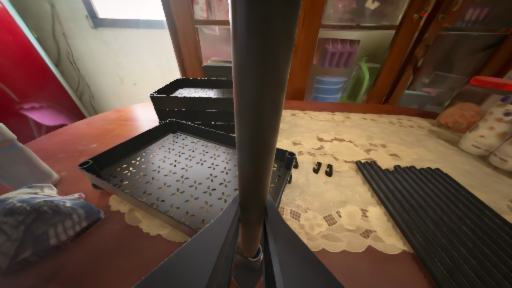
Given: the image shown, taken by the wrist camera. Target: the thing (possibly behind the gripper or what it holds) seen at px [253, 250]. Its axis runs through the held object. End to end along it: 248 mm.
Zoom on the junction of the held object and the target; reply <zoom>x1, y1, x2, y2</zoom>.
<zoom>200, 188, 300, 288</zoom>
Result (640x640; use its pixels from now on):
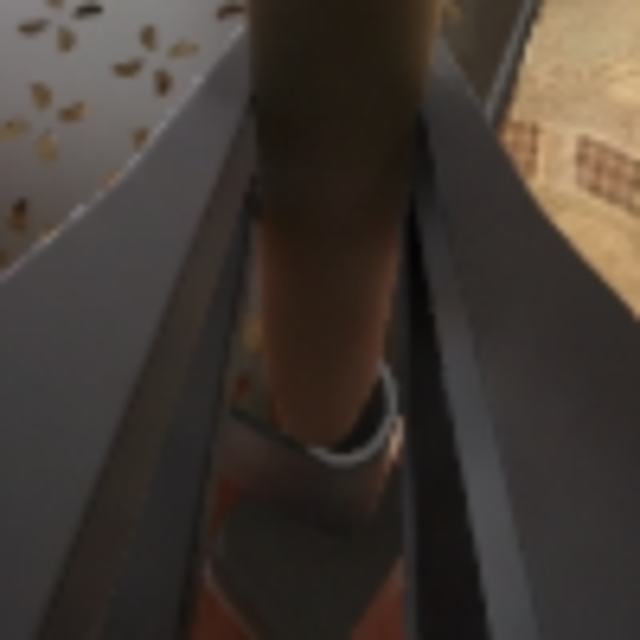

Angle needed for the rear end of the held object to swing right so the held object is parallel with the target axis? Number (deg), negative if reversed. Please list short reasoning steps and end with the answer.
Lower end at (318, 396)
50 mm back along its center line: (326, 267)
If it were straight, that would be at (322, 234)
The difference has a component of 5.5 px right
At about 8.0 px/mm, that's 5.5 / 8.0 = 0.7 mm
Its rear end leans asin(0.7 / 50) = 1° that way, so its lower end points left
Final answer: -1

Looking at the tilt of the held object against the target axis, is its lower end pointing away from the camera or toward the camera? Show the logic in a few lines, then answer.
Lower end at (318, 396)
50 mm back along its center line: (326, 267)
If it were straight, that would be at (322, 234)
The difference has a component of 32.8 px toward the camera
At about 8.18 px/mm, that's 32.8 / 8.18 = 4.0 mm
Its rear end leans asin(4.0 / 50) = 5° that way, so its lower end points away from the camera
Final answer: Away
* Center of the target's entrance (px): (342, 399)
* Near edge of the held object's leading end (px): (316, 449)
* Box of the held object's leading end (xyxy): [275, 347, 361, 448]
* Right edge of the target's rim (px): (386, 401)
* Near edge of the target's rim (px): (340, 451)
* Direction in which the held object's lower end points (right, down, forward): [-0.05, 0.76, 0.65]
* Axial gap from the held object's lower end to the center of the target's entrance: 3.2 mm
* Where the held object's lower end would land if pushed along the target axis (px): (318, 404)
